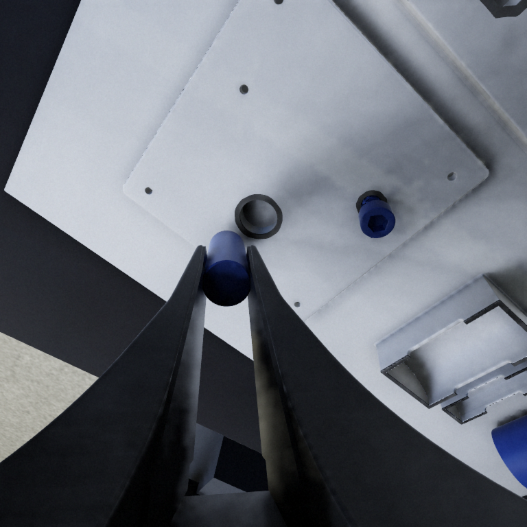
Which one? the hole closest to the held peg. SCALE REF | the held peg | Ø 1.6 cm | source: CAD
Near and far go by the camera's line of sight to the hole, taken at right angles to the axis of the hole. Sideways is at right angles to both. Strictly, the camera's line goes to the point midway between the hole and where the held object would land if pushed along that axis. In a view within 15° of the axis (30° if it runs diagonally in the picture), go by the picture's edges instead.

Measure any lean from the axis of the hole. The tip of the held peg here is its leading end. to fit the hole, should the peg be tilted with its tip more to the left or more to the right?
right

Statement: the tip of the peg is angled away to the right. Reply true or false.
false

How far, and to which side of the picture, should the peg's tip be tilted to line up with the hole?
7° to the right

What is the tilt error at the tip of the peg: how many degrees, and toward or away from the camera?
19° away from the camera

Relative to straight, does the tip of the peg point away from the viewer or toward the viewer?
away

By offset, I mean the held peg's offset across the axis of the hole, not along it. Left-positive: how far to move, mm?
-8.2 mm

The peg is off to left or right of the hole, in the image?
Left

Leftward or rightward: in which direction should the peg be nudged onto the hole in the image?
Rightward

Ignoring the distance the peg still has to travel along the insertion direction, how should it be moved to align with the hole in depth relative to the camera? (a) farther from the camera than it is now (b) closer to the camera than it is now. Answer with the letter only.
b

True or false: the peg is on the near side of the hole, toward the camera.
False
